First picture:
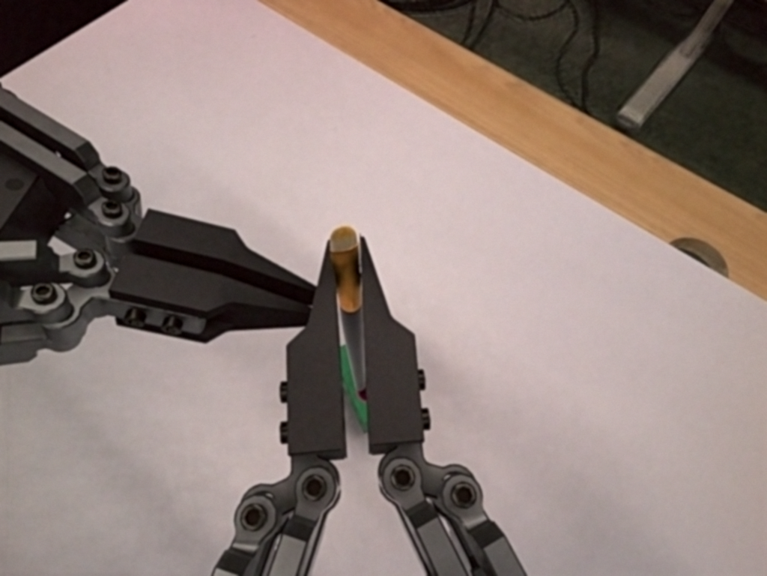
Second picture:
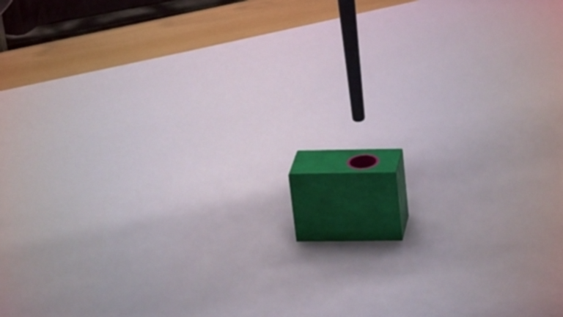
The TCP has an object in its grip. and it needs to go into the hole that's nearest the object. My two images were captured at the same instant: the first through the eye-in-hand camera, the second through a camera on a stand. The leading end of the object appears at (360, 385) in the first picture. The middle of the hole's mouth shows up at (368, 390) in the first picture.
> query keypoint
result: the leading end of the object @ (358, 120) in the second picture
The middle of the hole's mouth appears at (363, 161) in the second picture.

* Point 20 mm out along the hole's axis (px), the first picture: (368, 381)
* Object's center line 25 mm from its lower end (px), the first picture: (358, 372)
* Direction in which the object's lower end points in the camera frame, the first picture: [-0.02, 0.43, 0.90]
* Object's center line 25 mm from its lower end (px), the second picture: (353, 66)
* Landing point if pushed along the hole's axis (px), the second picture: (363, 167)
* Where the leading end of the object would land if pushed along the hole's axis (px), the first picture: (360, 396)
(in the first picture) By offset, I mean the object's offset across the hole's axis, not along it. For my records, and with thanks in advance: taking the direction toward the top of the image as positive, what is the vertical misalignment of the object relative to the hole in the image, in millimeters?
-3.2 mm
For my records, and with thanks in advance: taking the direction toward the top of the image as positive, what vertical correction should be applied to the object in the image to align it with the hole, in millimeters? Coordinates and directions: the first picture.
+3.2 mm
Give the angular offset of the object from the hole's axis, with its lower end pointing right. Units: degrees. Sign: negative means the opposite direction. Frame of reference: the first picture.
1
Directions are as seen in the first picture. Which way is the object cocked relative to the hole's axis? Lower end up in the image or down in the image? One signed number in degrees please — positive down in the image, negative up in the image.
0
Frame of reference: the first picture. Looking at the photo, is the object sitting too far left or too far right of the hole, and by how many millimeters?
Too far left, 4.3 mm
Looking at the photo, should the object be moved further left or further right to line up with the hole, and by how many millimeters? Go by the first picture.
Further right, 4.3 mm
